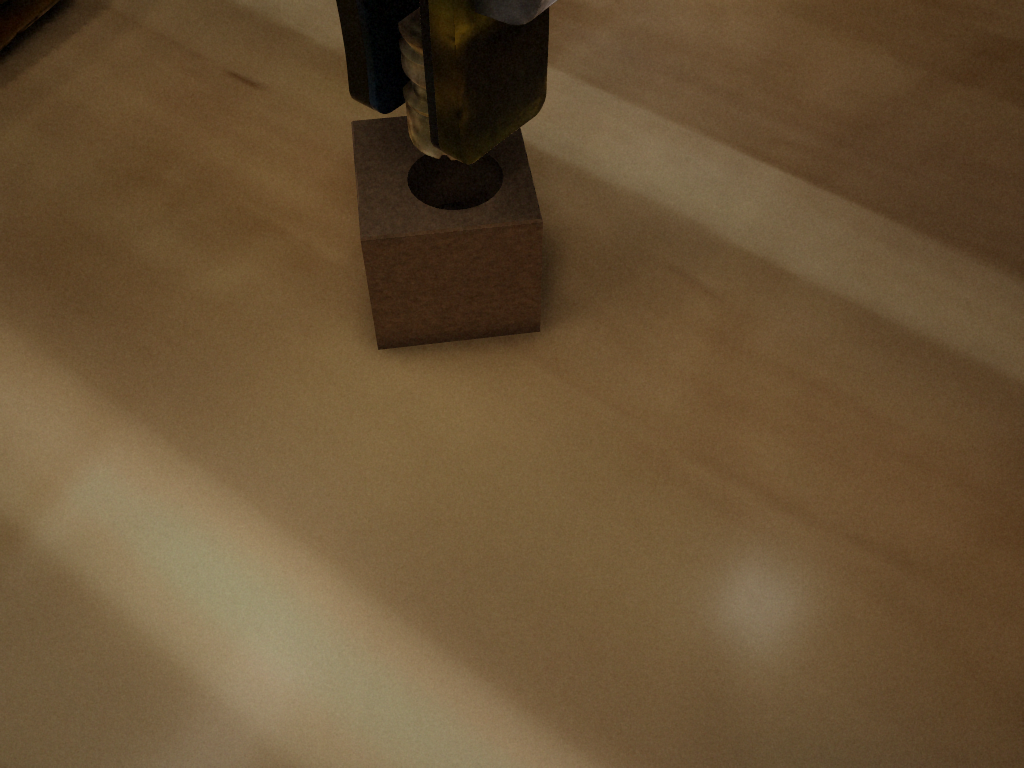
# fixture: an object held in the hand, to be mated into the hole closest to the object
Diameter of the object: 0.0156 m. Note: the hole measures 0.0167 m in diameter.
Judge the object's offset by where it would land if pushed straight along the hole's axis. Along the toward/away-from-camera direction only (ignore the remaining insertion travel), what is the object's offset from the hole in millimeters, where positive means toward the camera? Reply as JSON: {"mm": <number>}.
{"mm": -2}
